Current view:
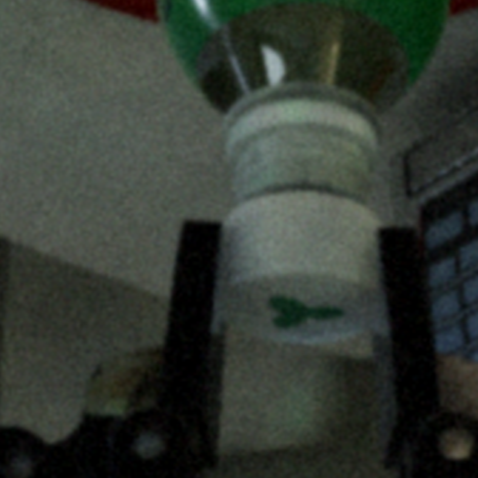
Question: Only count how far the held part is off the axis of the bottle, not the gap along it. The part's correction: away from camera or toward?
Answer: Away from the camera.
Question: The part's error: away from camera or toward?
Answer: Toward the camera.
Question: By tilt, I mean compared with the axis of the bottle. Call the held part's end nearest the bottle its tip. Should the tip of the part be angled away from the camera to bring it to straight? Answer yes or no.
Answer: no
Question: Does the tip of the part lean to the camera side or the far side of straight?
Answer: It leans to the far side, by 2°.
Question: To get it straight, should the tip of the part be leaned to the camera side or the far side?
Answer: Lean it 2° to the camera side.
